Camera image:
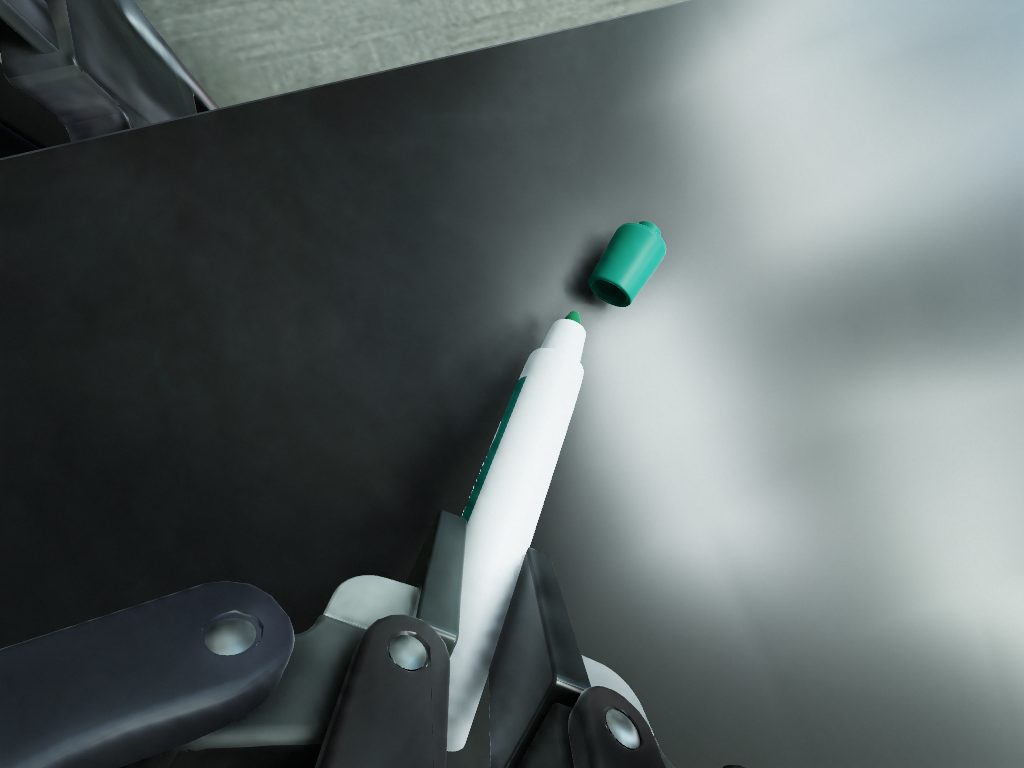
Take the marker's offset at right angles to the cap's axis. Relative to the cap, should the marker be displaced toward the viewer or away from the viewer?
Away from the viewer

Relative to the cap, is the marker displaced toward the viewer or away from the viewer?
Toward the viewer

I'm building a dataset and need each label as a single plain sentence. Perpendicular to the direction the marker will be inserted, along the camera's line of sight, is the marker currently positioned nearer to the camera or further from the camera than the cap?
It is positioned nearer to the camera.

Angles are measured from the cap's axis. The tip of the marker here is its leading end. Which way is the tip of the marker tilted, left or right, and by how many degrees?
Left, 12 degrees

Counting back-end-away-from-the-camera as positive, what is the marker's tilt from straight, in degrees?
-19 degrees

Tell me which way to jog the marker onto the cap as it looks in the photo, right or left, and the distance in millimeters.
Right, 5 millimeters

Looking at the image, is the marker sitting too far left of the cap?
Yes

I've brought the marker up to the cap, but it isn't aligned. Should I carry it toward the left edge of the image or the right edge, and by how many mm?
The right edge, 5 mm
